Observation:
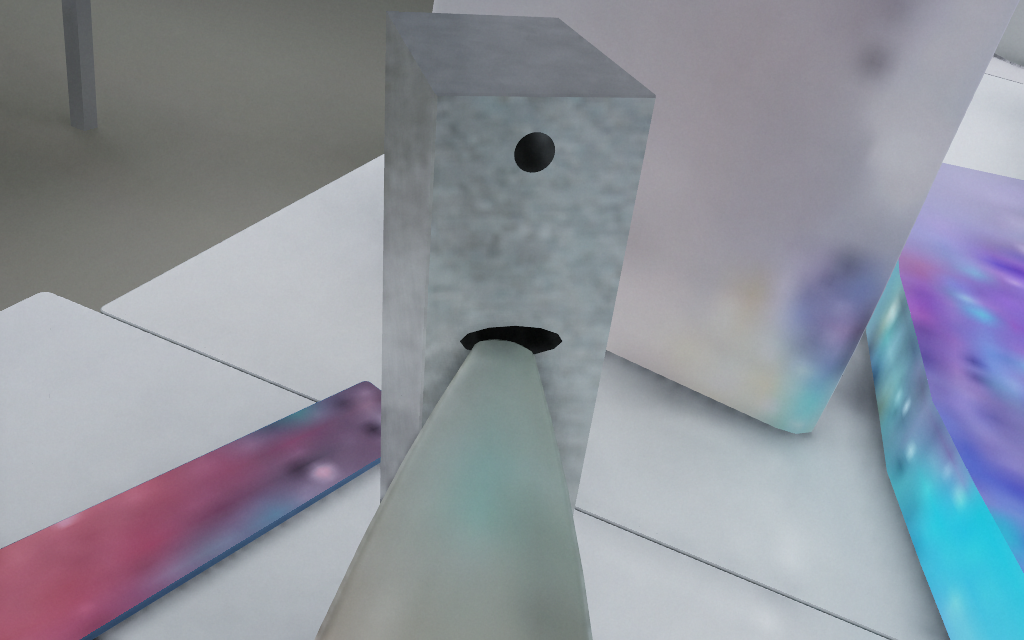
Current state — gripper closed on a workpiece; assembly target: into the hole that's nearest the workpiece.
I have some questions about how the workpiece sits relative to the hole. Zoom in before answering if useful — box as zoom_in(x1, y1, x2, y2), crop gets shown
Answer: zoom_in(340, 160, 790, 610)
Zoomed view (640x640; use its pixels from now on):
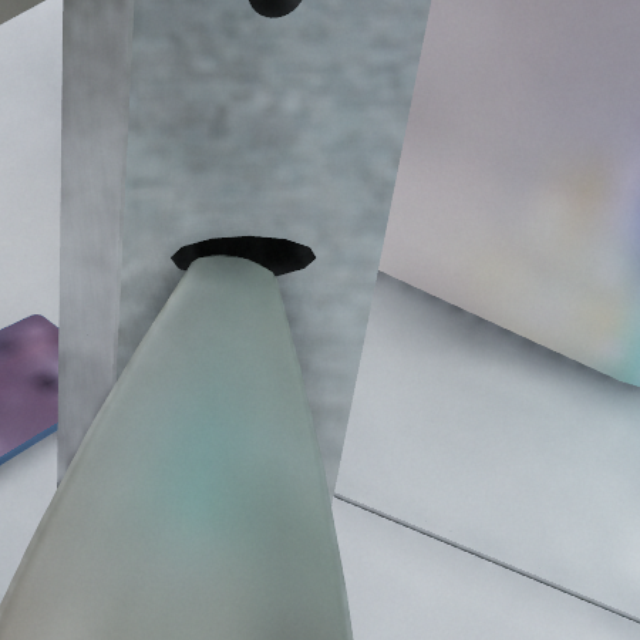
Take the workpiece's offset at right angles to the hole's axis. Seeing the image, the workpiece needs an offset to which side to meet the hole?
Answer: The right
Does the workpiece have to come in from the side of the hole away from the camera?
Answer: No
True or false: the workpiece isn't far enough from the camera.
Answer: True
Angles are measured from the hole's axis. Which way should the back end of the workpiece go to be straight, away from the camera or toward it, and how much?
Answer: Away from the camera, 10 degrees.
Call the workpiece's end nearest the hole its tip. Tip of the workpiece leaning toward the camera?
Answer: No
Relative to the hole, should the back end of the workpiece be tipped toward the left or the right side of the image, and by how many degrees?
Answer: Toward the right side, 17 degrees
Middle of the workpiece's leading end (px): [235, 263]
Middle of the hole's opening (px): [245, 257]
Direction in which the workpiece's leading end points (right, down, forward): [0.08, -0.51, 0.85]
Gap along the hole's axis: 3.6 mm
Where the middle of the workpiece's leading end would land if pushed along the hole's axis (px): [224, 239]
